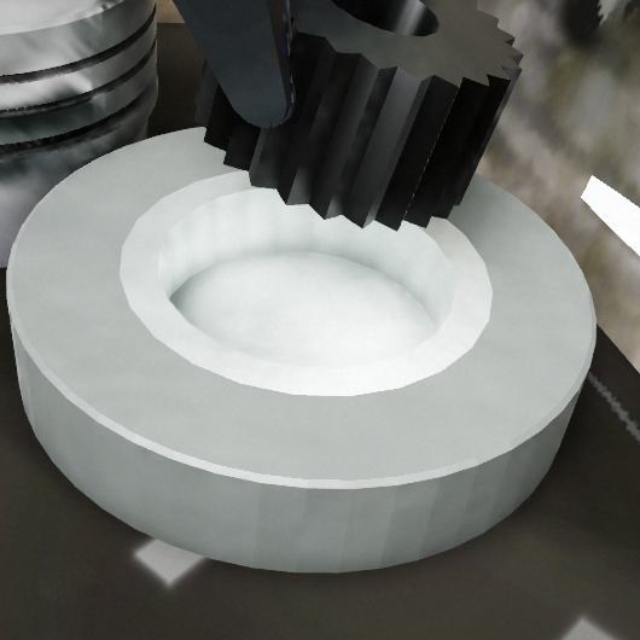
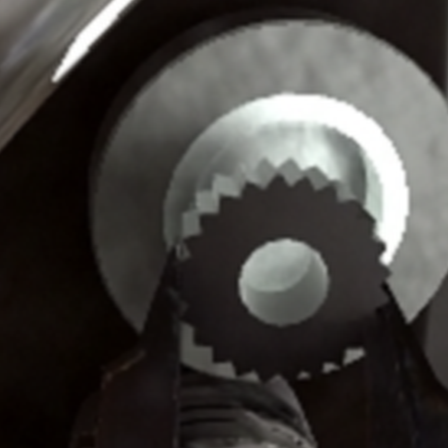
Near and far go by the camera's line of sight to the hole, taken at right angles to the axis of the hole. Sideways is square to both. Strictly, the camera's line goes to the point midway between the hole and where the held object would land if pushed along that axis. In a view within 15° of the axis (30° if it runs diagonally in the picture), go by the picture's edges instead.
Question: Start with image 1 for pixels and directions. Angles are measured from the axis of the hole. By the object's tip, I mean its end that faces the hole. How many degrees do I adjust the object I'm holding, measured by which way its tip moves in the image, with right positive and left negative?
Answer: 12°
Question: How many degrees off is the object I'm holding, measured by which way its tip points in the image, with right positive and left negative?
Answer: -12°
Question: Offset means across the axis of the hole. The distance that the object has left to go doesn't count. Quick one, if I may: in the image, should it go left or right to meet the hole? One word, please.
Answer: left
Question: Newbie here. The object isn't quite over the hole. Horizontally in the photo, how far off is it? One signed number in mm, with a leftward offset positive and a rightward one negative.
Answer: -1.1 mm
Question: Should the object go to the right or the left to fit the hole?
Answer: It should go to the left.
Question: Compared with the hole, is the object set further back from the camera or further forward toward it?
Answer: Further back
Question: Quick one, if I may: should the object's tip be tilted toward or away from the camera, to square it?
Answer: Away
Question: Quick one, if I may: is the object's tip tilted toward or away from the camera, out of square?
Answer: Toward
